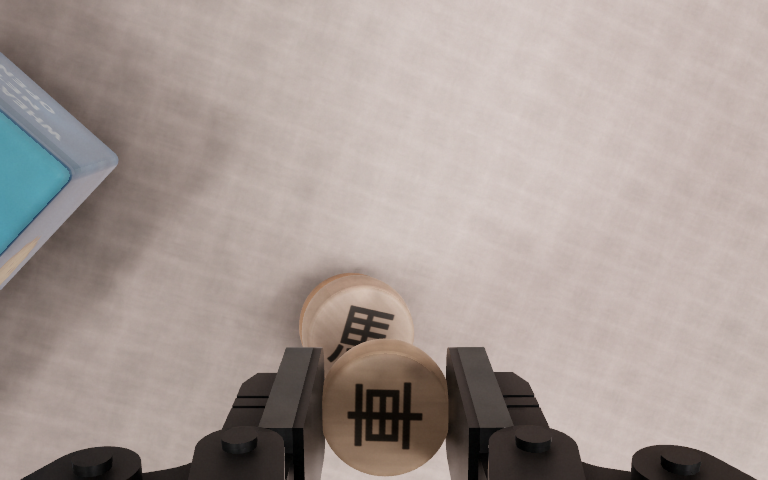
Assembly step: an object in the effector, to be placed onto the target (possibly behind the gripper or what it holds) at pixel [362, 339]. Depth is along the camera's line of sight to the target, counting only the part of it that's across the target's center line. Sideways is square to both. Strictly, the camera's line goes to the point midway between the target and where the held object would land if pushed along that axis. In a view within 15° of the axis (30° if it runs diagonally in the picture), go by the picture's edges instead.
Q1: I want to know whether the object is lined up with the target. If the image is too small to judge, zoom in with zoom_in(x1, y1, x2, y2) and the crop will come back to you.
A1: zoom_in(240, 160, 560, 480)
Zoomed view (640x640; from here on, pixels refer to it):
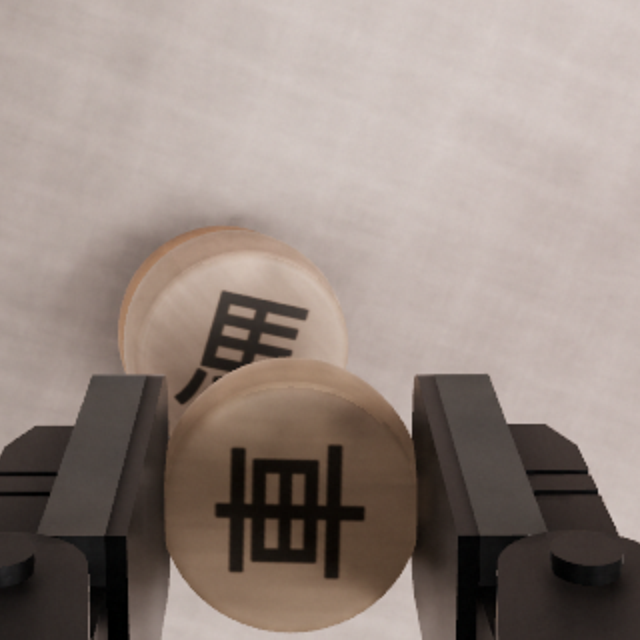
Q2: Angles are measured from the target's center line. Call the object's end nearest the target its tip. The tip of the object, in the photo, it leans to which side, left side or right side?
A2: right
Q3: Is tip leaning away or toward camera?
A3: away
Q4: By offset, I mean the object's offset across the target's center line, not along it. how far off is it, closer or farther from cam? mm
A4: farther, 4 mm
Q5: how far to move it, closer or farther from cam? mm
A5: closer, 4 mm
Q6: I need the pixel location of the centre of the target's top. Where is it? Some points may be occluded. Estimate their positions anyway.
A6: [244, 358]
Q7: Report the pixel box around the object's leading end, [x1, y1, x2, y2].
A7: [167, 354, 414, 592]
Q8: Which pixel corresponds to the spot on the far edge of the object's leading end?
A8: [346, 580]
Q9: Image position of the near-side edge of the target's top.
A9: [192, 266]
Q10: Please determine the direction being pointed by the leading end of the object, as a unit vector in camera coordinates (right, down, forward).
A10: [0.00, -0.14, 0.99]
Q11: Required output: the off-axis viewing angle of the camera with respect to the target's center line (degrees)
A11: 22
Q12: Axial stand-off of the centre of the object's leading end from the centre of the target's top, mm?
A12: 22 mm
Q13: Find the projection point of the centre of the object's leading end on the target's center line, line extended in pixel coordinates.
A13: [287, 433]
